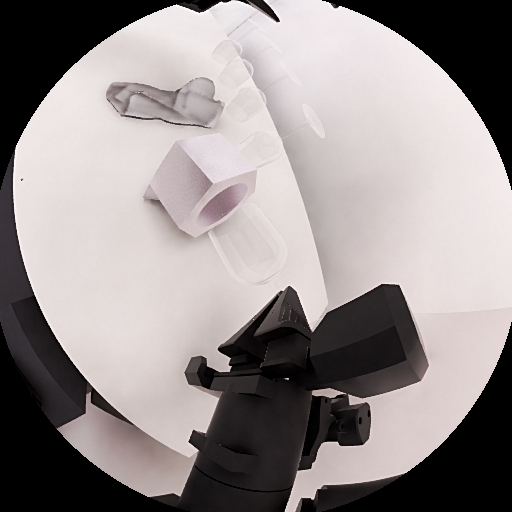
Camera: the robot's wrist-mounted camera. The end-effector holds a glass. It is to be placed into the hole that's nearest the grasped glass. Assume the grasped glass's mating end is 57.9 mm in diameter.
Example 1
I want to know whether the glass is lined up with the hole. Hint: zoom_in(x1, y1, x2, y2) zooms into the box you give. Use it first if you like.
zoom_in(160, 130, 350, 320)
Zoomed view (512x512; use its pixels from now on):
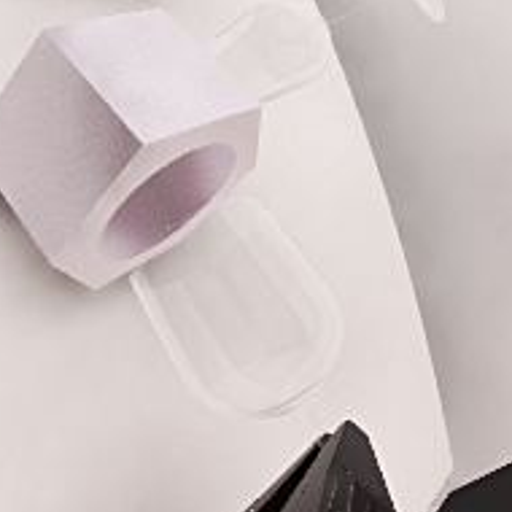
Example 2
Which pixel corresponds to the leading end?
(196, 243)
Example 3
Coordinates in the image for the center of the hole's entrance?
(168, 205)
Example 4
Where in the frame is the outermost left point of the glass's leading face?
(134, 286)
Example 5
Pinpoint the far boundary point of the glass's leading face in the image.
(211, 261)
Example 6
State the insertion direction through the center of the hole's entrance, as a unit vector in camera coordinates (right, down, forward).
[-0.63, -0.77, 0.02]
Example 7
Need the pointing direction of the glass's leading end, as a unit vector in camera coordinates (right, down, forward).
[-0.54, -0.83, 0.12]
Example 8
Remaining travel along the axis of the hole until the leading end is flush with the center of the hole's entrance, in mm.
15 mm
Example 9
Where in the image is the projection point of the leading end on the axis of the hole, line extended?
(194, 236)
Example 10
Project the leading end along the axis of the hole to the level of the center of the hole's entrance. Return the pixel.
(172, 213)
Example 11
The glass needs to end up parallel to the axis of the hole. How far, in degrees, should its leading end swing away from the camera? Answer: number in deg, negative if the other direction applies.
-6
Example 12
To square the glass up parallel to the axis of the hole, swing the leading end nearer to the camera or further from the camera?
Nearer
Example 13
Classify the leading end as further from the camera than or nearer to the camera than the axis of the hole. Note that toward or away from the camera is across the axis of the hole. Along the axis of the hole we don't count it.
Further
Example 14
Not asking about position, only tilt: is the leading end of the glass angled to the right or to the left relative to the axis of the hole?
Right
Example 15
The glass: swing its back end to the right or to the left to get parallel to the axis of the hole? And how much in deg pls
Right, 6 degrees
